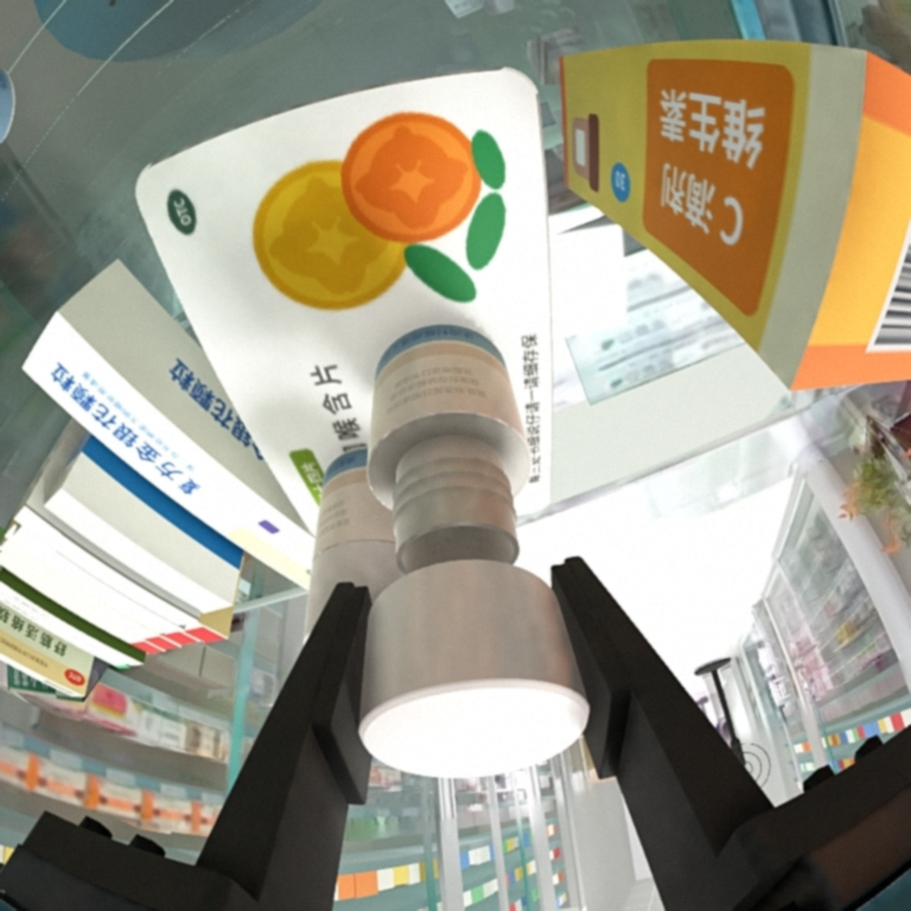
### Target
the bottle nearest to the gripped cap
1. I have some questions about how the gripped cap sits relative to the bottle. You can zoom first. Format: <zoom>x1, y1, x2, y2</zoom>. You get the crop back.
<zoom>310, 470, 650, 810</zoom>
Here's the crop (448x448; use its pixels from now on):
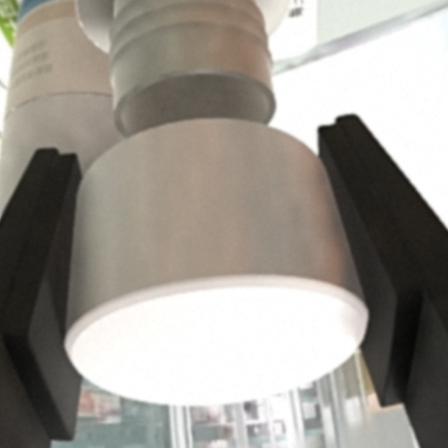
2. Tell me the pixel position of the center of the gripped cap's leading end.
(204, 208)
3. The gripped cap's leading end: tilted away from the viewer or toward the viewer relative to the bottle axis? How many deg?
Away, 16°
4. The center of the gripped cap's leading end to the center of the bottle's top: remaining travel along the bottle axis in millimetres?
12.5 mm
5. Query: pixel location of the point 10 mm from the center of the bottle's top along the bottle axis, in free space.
(200, 172)
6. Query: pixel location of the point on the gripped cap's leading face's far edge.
(210, 273)
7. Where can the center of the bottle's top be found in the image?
(195, 116)
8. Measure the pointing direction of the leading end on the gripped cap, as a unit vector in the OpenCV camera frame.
[-0.06, -0.50, 0.87]
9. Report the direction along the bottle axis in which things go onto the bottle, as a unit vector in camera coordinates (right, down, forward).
[-0.08, -0.71, 0.70]
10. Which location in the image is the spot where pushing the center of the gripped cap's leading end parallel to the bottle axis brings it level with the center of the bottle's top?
(197, 140)
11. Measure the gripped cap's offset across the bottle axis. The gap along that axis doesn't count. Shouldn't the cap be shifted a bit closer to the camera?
Yes
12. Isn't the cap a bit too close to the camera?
No
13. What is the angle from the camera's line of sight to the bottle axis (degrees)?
59°
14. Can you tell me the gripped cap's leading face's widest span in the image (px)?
253 px
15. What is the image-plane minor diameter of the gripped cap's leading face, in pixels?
156 px
